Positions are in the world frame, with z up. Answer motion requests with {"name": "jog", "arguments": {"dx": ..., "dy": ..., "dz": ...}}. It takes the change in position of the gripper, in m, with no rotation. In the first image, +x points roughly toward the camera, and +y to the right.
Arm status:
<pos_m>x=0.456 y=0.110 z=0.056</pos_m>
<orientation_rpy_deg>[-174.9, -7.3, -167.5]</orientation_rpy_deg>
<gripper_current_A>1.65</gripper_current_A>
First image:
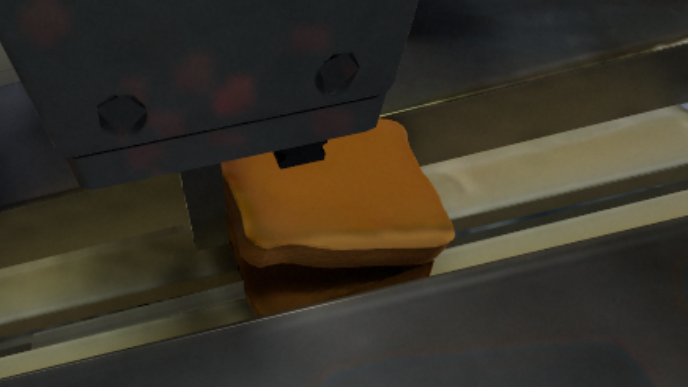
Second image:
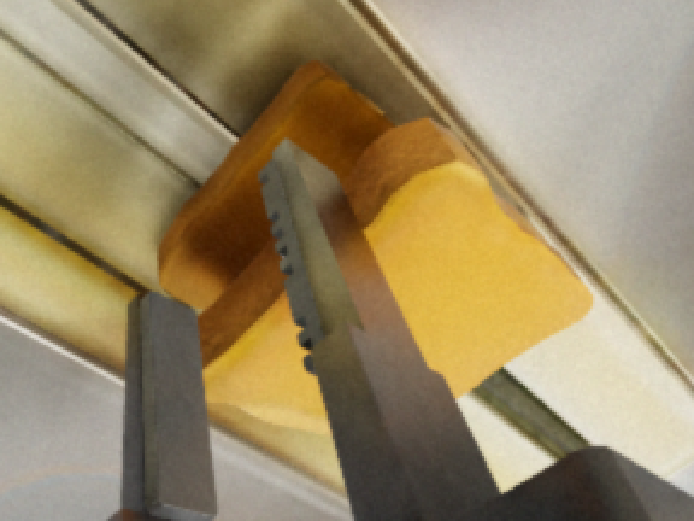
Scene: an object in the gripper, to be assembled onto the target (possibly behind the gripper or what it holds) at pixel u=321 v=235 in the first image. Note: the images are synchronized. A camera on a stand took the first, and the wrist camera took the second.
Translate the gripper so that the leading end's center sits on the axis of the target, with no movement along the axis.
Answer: {"name": "jog", "arguments": {"dx": 0.004, "dy": 0.000, "dz": 0.000}}
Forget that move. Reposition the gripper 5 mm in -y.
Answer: {"name": "jog", "arguments": {"dx": 0.000, "dy": -0.005, "dz": 0.000}}
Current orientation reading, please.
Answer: [-174.9, -7.3, -167.5]
